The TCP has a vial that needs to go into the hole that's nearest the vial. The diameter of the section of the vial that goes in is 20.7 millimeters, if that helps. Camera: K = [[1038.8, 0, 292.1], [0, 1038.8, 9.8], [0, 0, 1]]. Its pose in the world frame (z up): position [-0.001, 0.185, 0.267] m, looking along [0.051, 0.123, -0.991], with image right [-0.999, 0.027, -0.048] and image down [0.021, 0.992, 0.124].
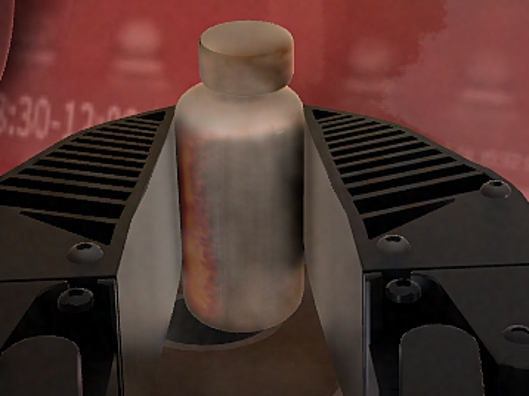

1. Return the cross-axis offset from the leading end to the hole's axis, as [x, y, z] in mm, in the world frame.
[6.3, -0.1, -4.5]

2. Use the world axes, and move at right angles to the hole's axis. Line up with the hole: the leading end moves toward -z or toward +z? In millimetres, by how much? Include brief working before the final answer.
Move to the right ≈ -5.7 mm, along [-0.99, 0.02, -0.12]
Move further from the camera ≈ 5.2 mm, along [0.12, 0.00, -0.99]
z: -5.7 × -0.12 + 5.2 × -0.99 = -4.5 mm
=> -z, 4.5 mm

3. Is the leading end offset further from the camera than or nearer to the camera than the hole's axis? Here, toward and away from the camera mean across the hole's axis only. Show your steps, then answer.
Leading end at (243, 298), hole at (211, 318)
Gap along the axis ≈ 5.6 mm
Pushed straight in, it lands at (244, 329)
Its miss has a component of 12.5 px nearer to the camera
Scale that way ≈ 2.41 px/mm
Offset = 12.5 / 2.41 = 5.2 mm
=> Nearer

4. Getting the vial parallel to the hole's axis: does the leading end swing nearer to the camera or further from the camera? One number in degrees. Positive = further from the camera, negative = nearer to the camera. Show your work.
If it were straight, the vial would be seen about 67° from end-on
It's seen about 53° from end-on
Its tail end leans 67 - 53 = 14° nearer to the camera, so its leading end points further from the camera
=> -14

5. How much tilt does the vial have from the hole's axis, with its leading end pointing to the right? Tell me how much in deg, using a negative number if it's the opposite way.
0

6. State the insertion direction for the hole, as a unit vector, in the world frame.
[0.02, 1.00, 0.00]

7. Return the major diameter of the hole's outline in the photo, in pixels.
122 px

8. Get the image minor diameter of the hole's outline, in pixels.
51 px

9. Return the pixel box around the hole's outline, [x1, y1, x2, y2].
[150, 293, 272, 345]

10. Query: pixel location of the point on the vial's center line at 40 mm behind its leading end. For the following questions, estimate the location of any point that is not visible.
(239, 88)

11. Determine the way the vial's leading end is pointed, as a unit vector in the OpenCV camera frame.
[0.00, 0.93, 0.37]

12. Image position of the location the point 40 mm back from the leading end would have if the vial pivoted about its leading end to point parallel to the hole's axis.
(239, 69)
